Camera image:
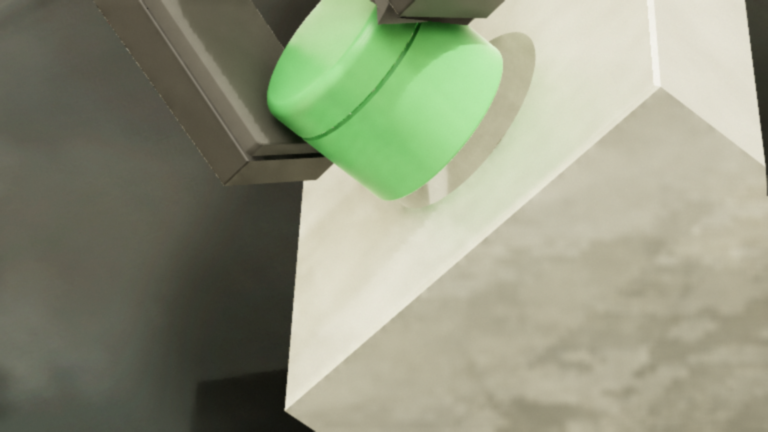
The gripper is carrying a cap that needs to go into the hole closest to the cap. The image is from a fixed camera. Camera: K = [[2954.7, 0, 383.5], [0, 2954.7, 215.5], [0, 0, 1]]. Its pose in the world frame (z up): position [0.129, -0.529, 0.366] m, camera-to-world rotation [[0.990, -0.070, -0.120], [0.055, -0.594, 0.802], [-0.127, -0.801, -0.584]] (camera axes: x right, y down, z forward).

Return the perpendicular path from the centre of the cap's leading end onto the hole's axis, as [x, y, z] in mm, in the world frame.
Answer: [2.0, 1.6, 1.9]
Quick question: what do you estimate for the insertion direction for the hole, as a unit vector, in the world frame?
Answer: [0.66, 0.03, -0.75]
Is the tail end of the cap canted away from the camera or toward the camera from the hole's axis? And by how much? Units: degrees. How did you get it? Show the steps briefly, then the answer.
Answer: If it were straight, the cap would be seen about 67° from end-on
It's seen about 70° from end-on
Its tail end leans 70 - 67 = 3° away from the camera, so its leading end points toward the camera
Final answer: away, 3 degrees
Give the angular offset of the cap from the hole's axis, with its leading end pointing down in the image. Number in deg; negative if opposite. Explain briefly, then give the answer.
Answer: Leading end at (438, 124)
20 mm back along its center line: (350, 53)
If it were straight, that would be at (348, 58)
The difference has a component of 5.0 px up in the image
At about 6.04 px/mm, that's 5.0 / 6.04 = 0.8 mm
Its tail end leans asin(0.8 / 20) = 2° that way, so its leading end points down in the image
Final answer: 2
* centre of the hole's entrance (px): (463, 119)
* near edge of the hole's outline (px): (498, 144)
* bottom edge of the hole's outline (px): (401, 204)
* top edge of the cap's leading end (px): (498, 50)
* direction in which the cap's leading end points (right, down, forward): [0.74, 0.58, 0.35]
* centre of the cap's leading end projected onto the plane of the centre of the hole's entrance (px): (452, 134)
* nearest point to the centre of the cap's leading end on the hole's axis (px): (450, 109)
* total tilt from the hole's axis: 3 degrees
